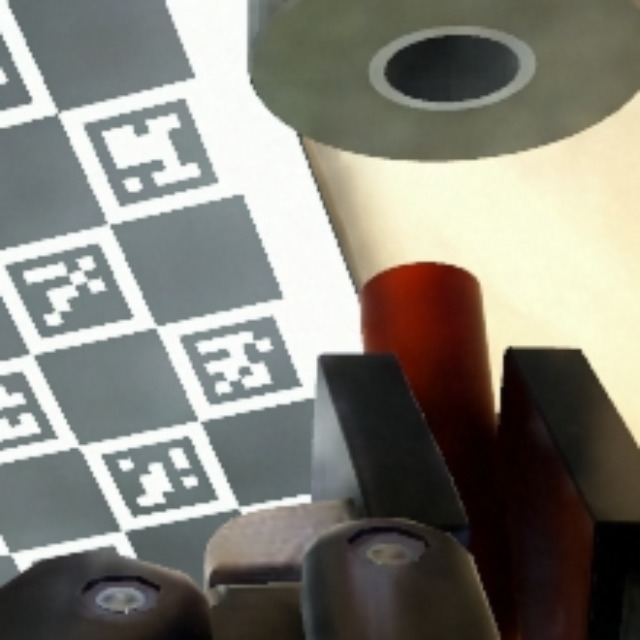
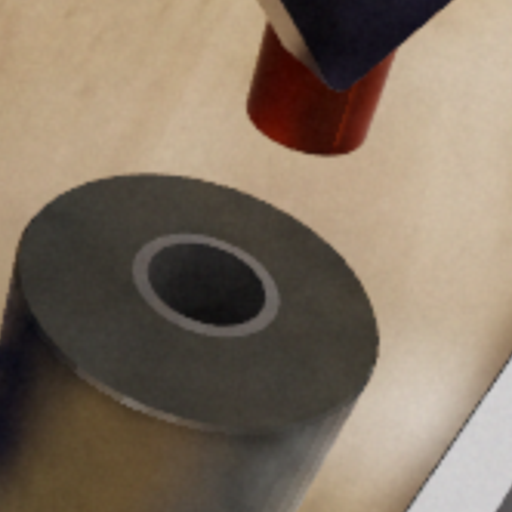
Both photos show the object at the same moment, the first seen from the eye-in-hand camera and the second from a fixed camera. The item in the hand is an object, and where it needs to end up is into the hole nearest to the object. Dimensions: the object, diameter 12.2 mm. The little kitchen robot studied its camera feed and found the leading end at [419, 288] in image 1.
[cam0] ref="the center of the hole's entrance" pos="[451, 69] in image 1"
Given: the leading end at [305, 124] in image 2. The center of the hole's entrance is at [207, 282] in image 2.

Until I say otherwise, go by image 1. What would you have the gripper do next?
Swing the object's tail end 2 deg left and 4 deg farther from the camera, pivoting on its leading end. Move the object 4 mm right. Then guide it straight in.
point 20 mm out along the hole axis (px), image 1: [462, 242]
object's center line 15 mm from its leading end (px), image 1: [432, 428]
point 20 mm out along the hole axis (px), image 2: [260, 138]
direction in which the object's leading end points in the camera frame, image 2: [-0.24, 0.78, 0.58]
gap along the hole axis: 25 mm
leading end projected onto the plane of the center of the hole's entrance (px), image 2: [232, 307]
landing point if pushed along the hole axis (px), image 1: [409, 72]
